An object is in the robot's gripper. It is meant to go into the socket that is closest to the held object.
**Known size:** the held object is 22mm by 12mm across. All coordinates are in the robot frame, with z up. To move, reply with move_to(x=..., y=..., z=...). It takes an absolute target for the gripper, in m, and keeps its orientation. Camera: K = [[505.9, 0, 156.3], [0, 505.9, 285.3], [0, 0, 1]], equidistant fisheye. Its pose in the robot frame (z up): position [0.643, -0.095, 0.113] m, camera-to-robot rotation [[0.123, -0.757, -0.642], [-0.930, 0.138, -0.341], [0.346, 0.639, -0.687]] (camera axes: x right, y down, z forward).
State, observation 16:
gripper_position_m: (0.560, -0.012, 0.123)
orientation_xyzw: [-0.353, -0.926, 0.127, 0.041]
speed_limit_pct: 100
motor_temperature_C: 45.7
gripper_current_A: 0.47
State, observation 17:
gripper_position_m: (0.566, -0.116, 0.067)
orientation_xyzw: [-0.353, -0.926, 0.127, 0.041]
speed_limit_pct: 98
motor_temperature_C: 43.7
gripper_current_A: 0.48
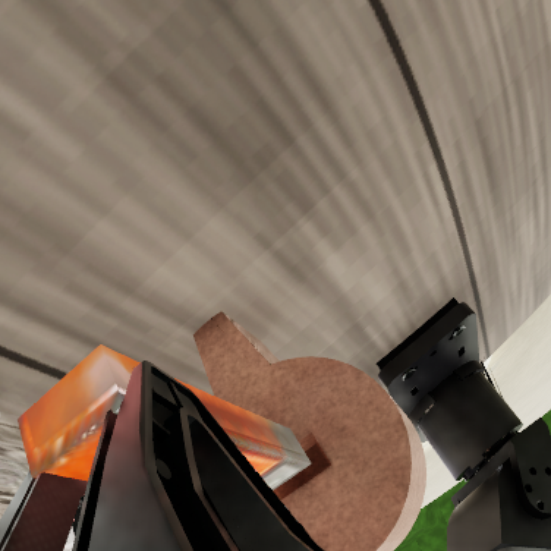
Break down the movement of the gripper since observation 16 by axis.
(0.006, -0.104, -0.056)
